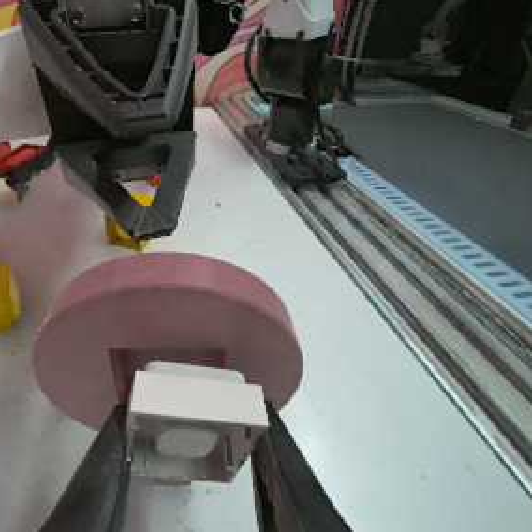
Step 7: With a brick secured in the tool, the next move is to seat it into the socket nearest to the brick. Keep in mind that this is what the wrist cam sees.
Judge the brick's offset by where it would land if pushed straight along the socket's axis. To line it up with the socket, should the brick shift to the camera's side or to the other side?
the other side

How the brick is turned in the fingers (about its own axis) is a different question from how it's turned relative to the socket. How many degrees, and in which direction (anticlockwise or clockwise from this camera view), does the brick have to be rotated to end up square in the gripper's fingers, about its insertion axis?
12°, anticlockwise

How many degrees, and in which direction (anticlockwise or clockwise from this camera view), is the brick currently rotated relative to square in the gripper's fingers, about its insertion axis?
12°, clockwise

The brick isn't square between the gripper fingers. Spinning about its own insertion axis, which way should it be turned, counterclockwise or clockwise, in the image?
counterclockwise

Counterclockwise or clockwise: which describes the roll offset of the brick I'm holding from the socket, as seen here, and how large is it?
Clockwise, 12°.

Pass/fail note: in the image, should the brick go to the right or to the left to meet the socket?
To the left
